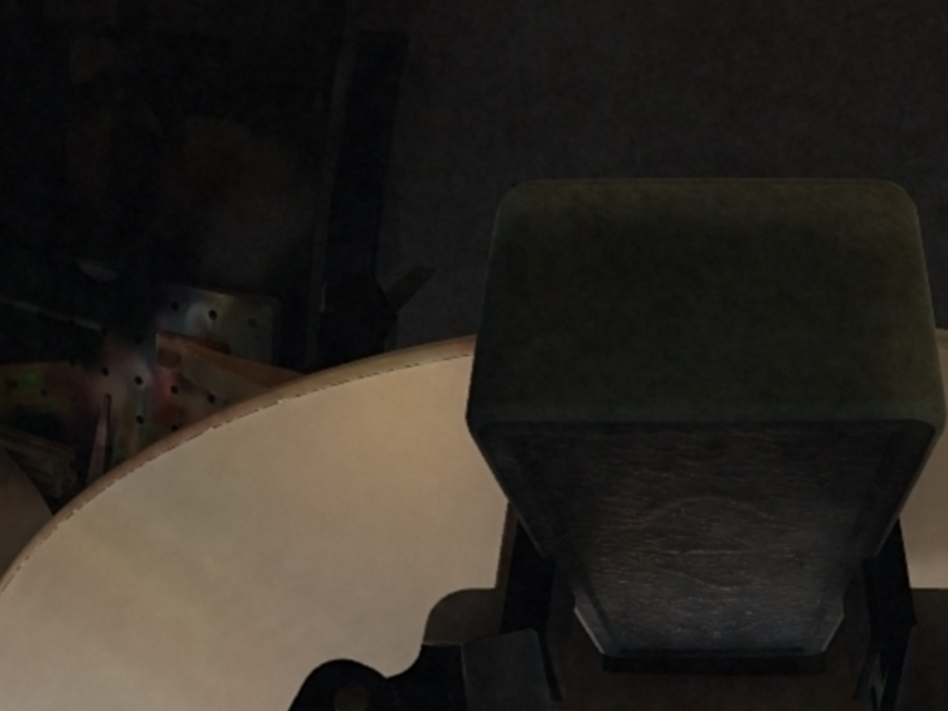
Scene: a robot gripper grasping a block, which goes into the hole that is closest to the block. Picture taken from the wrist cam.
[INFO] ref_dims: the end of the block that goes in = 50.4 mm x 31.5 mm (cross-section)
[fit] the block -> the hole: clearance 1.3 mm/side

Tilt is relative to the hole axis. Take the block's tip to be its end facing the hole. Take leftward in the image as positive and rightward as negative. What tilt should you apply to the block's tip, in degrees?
2°
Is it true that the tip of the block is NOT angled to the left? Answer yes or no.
yes
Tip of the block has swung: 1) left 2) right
2
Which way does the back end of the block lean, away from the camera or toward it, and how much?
Toward the camera, 18 degrees.
